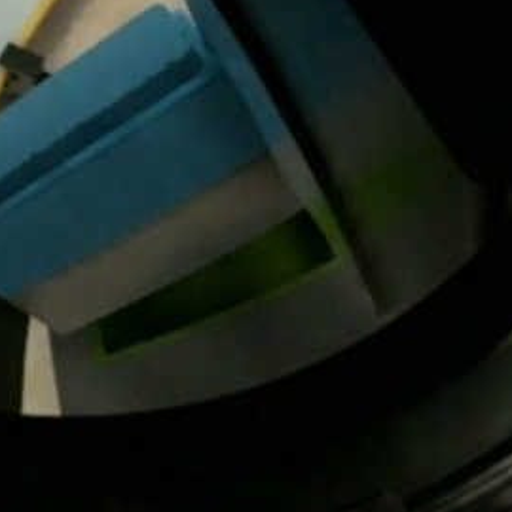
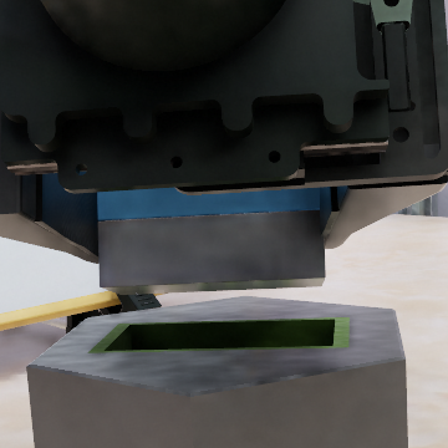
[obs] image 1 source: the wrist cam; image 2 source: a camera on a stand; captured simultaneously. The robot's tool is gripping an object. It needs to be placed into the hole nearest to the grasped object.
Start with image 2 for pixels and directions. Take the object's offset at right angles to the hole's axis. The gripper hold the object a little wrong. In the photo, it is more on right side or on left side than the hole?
Left side

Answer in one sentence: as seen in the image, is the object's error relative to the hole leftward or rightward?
Its error is leftward.

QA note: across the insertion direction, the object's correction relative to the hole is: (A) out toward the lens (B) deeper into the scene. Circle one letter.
A

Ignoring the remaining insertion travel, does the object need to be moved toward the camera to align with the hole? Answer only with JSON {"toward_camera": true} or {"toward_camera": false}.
{"toward_camera": true}

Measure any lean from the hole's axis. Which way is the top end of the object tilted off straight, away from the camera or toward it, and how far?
Away from the camera, 15 degrees
